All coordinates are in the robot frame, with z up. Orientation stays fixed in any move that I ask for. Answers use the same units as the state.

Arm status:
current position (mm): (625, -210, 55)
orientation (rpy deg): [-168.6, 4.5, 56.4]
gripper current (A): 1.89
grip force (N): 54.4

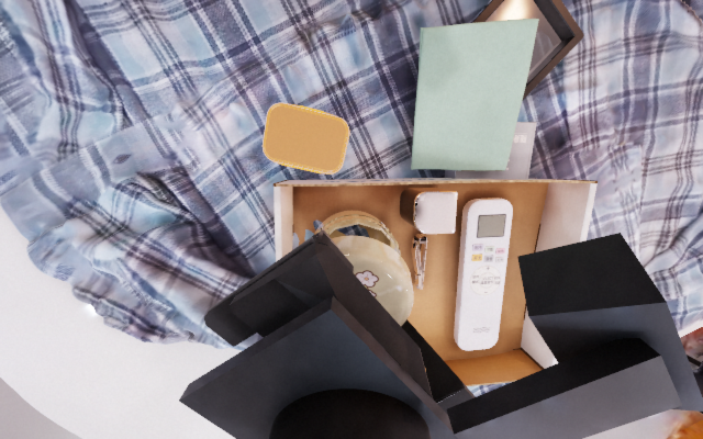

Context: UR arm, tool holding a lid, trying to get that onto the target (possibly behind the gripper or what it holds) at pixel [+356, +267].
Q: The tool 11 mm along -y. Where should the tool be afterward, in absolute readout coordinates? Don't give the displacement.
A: (625, -221, 55)
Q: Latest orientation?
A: [-168.6, 4.5, 56.4]
